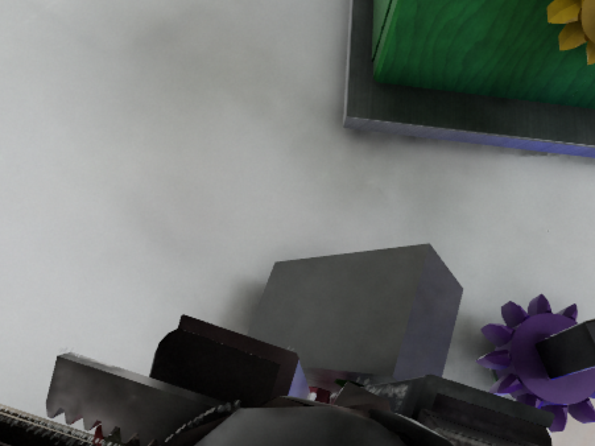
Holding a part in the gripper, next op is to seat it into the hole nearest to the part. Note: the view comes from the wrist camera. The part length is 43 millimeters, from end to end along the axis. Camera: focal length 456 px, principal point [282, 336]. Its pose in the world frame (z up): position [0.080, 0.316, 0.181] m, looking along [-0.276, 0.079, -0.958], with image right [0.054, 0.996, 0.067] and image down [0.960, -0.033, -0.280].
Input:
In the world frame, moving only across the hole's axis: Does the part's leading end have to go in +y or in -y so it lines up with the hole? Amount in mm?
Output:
+y, 7.5 mm
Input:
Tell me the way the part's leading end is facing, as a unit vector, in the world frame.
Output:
[-0.93, 0.36, 0.04]
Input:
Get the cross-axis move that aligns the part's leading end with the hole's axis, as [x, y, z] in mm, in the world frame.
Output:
[3.0, 7.5, 14.2]
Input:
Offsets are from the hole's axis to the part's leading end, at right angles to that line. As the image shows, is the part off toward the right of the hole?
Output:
No
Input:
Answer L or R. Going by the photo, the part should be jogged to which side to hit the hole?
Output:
R
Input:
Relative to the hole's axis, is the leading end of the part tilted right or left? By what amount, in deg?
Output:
Left, 1°
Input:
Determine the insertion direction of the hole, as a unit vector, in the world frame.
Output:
[-0.93, 0.38, 0.00]
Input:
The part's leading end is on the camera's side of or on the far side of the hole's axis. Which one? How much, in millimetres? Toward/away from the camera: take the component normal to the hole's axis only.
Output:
Far side, 13.2 mm
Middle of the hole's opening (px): [354, 387]
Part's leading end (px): [322, 391]
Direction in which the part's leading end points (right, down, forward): [0.31, -0.92, 0.24]
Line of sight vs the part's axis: 81°
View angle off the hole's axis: 77°
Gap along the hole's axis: 1.7 mm
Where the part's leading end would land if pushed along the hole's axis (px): [323, 386]
